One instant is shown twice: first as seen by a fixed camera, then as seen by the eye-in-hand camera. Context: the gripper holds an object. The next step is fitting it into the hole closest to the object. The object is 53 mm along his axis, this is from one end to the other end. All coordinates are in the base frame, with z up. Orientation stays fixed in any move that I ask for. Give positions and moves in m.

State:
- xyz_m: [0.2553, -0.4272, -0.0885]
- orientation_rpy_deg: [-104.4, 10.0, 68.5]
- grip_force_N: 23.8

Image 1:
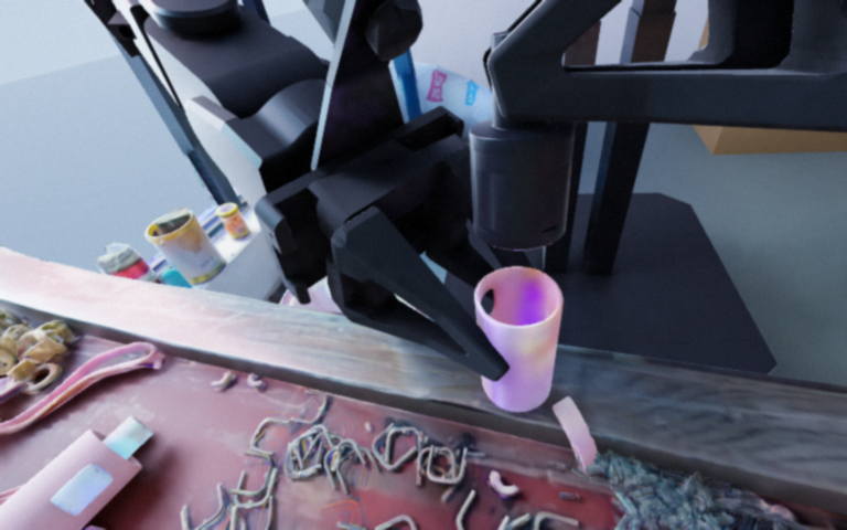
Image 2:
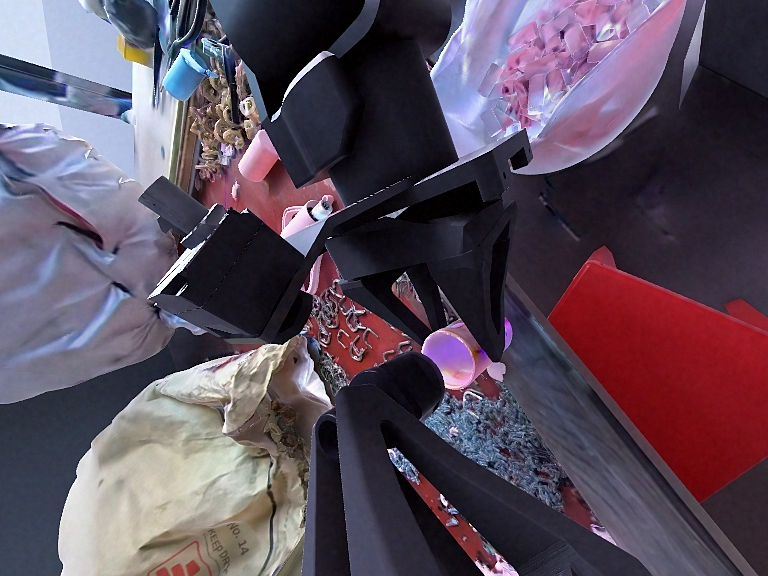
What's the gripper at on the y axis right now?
-0.4272 m

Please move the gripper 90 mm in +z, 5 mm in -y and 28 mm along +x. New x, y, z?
[0.2833, -0.4322, 0.0015]
